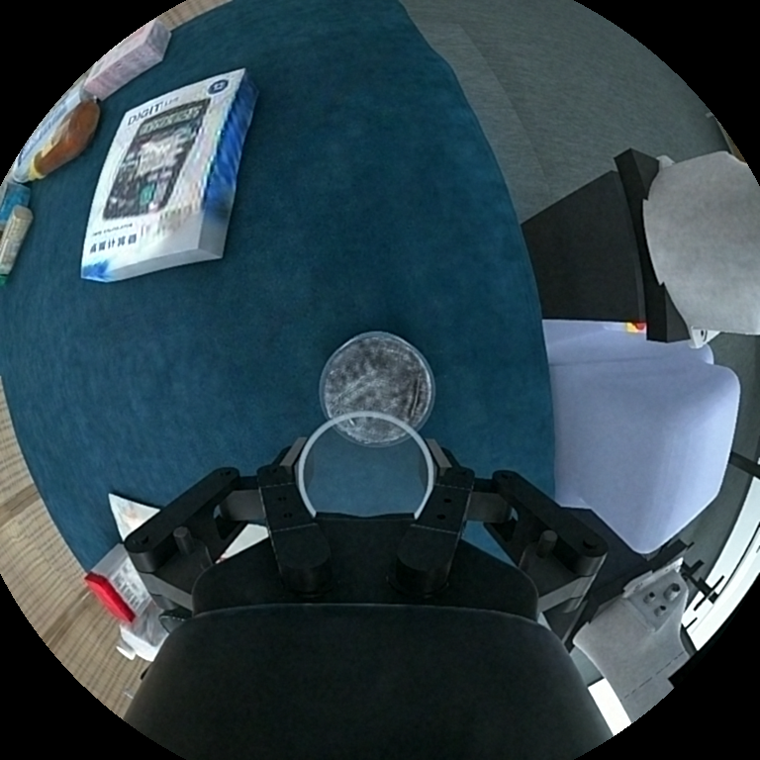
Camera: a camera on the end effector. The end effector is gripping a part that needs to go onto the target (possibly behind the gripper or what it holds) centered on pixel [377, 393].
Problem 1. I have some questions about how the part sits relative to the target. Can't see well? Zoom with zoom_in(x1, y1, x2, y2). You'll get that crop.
zoom_in(200, 270, 510, 580)
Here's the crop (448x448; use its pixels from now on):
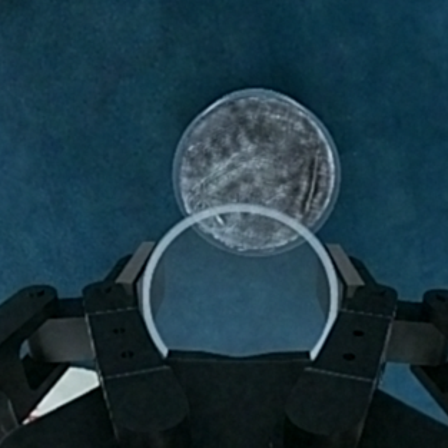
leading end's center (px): (240, 296)
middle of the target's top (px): (256, 178)
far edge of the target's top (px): (254, 257)
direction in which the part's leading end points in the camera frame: [-0.04, 0.06, 1.00]

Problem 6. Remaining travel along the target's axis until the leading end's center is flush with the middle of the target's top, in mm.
Hard to tell when looking along the axis: roughly 19 to 35 mm. A look from the side would help.
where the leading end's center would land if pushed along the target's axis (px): (241, 266)
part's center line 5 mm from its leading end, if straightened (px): (239, 304)

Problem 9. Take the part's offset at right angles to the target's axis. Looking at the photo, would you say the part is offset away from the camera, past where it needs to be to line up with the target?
Yes

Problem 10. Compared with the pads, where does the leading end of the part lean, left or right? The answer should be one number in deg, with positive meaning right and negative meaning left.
0

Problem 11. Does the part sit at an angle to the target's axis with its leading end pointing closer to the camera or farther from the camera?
farther

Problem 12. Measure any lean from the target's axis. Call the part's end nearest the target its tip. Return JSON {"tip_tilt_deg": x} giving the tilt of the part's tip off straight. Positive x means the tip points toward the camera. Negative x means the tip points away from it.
{"tip_tilt_deg": -15}
